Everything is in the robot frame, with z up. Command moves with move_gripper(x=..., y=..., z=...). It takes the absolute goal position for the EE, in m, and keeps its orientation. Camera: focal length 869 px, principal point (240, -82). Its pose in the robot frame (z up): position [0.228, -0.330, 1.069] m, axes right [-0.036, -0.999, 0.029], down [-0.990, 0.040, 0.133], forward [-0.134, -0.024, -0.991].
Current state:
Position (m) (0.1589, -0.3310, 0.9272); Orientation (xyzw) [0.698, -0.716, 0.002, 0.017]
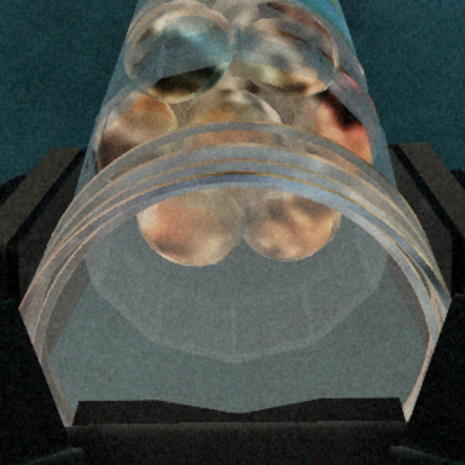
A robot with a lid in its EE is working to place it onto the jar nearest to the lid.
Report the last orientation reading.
[0.698, -0.716, 0.002, 0.017]
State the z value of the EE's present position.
0.9272 m
